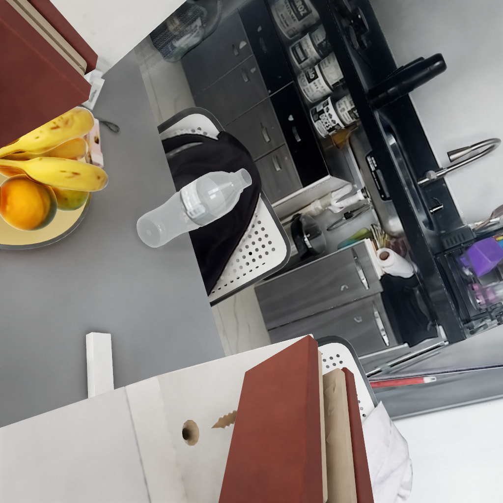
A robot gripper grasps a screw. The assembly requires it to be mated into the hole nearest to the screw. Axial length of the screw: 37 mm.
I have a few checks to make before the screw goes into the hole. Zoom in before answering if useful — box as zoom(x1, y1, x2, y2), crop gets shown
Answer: zoom(160, 390, 260, 490)
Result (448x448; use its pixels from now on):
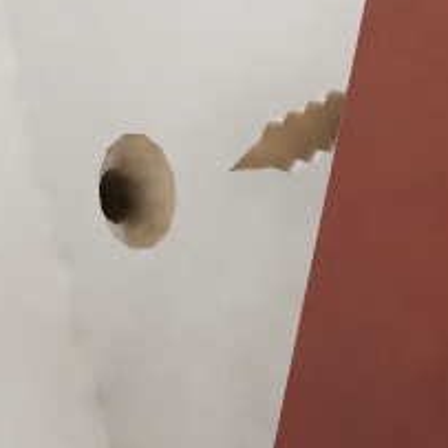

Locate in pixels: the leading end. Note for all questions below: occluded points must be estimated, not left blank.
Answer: (228, 171)

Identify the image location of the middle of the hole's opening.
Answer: (138, 190)

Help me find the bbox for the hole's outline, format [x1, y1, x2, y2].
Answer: [104, 141, 170, 240]

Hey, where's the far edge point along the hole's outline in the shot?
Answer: (169, 183)

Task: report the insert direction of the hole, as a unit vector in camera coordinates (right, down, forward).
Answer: [-0.79, 0.37, 0.49]

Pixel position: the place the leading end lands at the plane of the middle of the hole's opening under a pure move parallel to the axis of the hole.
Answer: (112, 197)

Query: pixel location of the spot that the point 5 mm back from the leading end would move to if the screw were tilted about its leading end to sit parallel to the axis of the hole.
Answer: (286, 157)

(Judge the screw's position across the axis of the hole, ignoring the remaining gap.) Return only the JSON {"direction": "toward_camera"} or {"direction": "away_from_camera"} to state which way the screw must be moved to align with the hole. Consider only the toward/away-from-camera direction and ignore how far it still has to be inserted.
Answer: {"direction": "away_from_camera"}

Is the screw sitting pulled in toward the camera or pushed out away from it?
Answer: Pulled in toward the camera, 2.6 mm.

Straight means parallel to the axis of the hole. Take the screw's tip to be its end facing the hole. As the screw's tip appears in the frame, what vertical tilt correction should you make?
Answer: Tip tilted up

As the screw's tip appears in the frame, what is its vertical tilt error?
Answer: Tip tilted down
